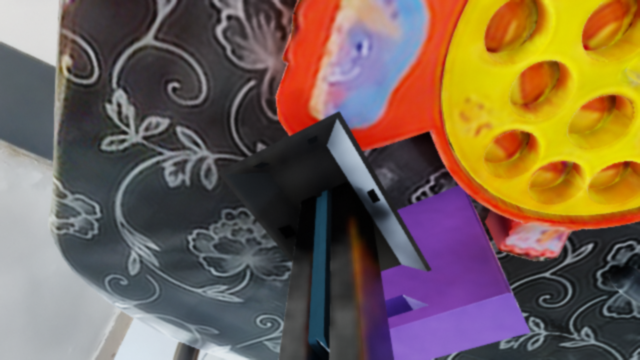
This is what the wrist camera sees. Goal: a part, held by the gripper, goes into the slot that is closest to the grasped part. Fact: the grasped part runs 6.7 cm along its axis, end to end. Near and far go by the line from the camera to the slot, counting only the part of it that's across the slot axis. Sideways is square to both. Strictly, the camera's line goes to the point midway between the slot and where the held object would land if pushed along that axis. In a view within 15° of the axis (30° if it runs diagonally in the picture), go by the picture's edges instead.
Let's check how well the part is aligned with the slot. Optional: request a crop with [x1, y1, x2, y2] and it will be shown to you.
[120, 40, 440, 360]
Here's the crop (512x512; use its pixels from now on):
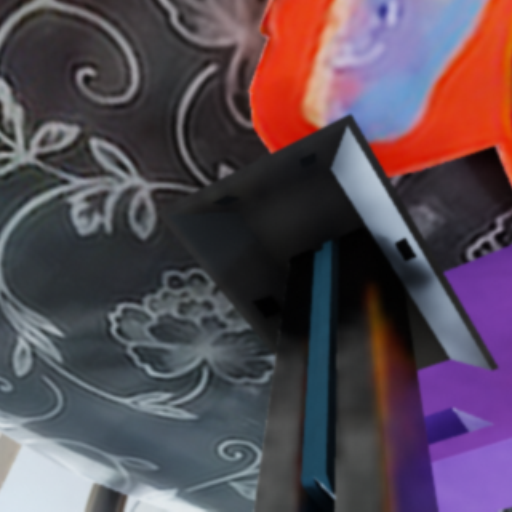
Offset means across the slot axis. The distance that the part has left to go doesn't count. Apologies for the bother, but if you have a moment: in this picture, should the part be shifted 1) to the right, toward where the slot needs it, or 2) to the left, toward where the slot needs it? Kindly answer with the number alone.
2
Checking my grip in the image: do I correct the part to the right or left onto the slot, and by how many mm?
Left, 6.4 mm
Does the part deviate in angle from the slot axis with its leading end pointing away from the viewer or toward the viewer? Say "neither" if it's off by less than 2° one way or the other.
neither
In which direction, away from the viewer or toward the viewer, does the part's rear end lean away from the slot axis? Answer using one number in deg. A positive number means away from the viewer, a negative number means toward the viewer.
+1
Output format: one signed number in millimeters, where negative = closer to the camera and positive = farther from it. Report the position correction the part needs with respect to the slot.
10.7
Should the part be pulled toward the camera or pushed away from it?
pushed
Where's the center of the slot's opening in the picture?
(415, 433)
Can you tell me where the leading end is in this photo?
(410, 383)
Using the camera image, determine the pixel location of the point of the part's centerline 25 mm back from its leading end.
(359, 310)
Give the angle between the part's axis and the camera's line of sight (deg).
46
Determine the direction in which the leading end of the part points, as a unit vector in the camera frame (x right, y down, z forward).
[0.50, 0.73, 0.46]
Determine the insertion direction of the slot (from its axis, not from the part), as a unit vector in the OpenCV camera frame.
[0.51, 0.72, 0.48]
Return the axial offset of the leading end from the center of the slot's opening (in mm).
25.6
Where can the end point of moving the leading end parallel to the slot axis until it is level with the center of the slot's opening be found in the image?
(455, 445)
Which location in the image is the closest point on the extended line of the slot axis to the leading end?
(369, 374)
